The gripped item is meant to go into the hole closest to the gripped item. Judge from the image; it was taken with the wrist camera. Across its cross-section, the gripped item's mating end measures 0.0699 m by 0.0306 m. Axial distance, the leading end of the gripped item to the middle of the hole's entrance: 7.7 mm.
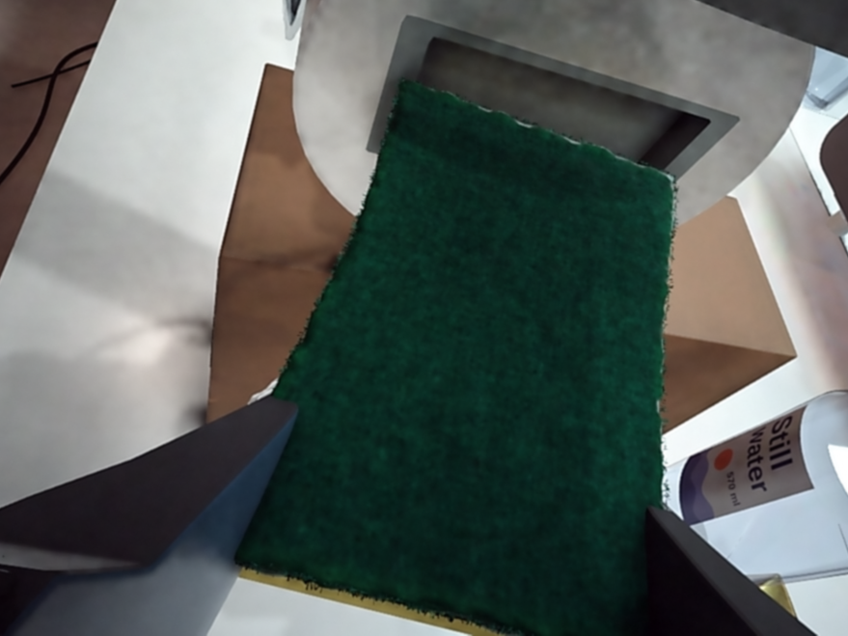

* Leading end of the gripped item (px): (523, 163)
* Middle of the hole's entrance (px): (550, 133)
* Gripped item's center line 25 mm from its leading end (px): (506, 241)
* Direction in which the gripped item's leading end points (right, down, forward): [0.19, -0.80, 0.56]
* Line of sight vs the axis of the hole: 46 deg
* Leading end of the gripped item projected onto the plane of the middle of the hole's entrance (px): (520, 141)
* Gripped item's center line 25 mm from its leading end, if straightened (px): (533, 245)
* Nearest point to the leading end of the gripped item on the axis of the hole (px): (553, 156)
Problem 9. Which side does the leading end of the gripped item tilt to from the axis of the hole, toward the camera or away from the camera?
Away
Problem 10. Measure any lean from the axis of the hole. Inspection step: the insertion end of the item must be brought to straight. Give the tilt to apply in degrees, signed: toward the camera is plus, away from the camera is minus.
5°
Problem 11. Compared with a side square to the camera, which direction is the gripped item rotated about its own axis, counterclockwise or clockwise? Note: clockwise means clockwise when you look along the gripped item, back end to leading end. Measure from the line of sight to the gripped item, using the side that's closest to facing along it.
Clockwise
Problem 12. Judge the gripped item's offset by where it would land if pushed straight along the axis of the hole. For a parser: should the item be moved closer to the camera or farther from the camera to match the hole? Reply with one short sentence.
It should be moved closer to the camera.
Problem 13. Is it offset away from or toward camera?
Away
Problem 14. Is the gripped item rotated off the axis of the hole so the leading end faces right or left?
Right
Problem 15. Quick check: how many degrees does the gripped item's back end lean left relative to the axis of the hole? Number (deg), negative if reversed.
+14
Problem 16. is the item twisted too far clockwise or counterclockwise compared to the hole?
counterclockwise
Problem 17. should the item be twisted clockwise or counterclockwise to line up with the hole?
clockwise
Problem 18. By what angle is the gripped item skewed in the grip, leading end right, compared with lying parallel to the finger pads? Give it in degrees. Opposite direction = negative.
0
